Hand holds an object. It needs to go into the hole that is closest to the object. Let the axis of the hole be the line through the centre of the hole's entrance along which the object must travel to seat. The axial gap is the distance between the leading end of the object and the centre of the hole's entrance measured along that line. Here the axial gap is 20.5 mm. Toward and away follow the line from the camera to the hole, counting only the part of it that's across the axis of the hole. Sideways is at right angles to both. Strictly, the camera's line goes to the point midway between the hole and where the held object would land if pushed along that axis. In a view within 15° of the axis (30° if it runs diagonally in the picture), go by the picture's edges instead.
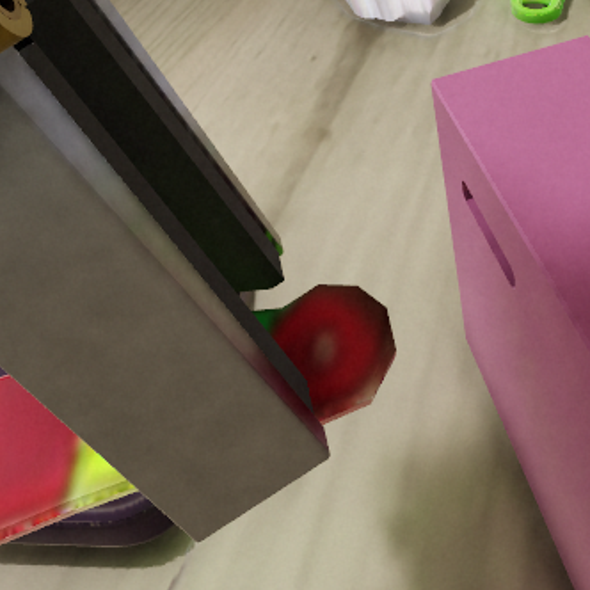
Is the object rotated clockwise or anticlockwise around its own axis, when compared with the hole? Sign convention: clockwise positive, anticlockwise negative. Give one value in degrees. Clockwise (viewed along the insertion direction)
11
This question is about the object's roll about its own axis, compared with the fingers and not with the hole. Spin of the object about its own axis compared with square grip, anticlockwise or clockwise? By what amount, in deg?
Clockwise, 21°
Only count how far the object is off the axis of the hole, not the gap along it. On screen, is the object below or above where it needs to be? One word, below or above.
below
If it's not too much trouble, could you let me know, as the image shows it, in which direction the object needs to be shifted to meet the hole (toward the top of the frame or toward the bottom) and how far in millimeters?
Toward the top of the frame, 9.6 mm
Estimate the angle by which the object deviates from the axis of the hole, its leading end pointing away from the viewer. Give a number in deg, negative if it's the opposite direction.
0
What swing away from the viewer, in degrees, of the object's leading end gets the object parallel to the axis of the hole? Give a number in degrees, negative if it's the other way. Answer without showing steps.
0
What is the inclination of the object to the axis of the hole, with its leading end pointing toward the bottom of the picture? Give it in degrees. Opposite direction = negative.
-1
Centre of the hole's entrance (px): [486, 231]
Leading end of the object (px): [392, 326]
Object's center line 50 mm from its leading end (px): [100, 425]
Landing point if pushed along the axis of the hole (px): [506, 290]
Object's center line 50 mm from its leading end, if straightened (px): [100, 419]
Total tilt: 1°
